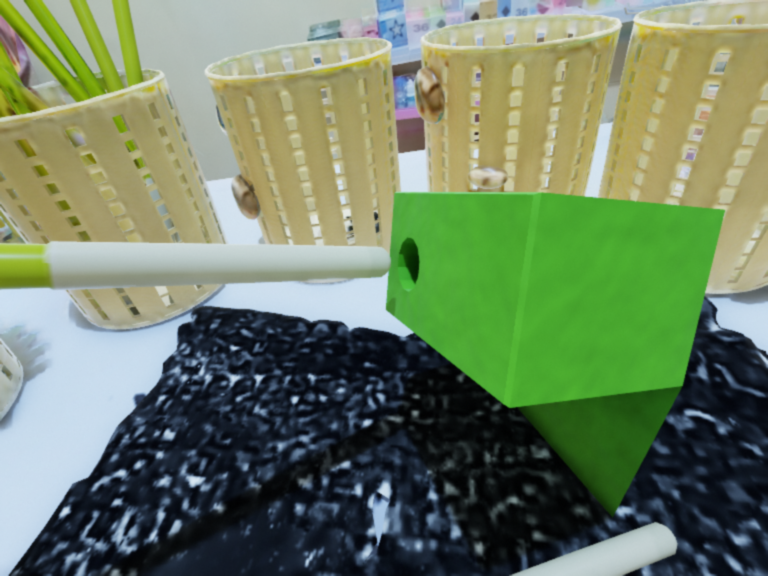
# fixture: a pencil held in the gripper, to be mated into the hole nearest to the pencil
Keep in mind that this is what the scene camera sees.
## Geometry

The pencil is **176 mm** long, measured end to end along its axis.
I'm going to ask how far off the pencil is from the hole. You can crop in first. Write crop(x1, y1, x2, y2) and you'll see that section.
crop(240, 160, 450, 370)
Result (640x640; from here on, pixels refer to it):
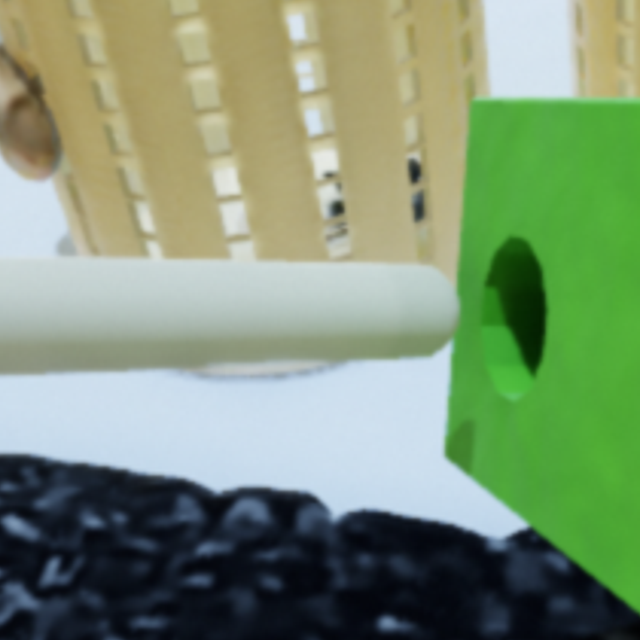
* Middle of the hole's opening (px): (512, 318)
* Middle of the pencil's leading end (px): (442, 311)
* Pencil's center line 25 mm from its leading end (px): (137, 314)
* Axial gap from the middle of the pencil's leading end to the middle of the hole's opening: 4 mm
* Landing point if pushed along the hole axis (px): (493, 312)
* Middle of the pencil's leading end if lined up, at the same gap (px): (458, 317)
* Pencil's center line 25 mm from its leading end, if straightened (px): (120, 305)
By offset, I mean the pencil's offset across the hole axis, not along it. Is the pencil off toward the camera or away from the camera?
away from the camera
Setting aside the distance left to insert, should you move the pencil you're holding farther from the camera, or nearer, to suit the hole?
Nearer
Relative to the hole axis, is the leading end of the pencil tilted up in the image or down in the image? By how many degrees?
Up, 1°
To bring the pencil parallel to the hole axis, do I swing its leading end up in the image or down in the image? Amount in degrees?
Down, 1°
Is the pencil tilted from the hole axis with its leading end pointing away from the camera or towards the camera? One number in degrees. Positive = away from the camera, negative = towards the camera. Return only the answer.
13
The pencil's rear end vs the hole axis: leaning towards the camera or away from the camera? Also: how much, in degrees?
Towards, 13°
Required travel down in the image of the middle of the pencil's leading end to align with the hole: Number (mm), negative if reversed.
0
